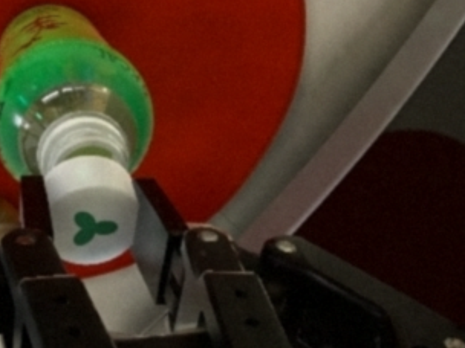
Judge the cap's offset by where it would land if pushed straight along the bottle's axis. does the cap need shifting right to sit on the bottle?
yes
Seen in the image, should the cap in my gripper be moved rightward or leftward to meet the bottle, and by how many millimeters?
Rightward, 3.2 mm
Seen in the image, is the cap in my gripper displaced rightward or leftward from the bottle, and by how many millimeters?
Leftward, 3.2 mm
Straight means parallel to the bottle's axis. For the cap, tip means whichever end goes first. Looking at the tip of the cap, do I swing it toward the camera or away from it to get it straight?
Away
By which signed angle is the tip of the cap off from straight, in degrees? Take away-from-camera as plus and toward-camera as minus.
-10.6°
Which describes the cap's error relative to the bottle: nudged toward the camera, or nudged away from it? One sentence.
It's nudged away from the camera.
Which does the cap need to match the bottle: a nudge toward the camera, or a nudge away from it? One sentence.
It needs a nudge toward the camera.
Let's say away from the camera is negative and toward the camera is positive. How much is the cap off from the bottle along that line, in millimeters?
-1.9 mm
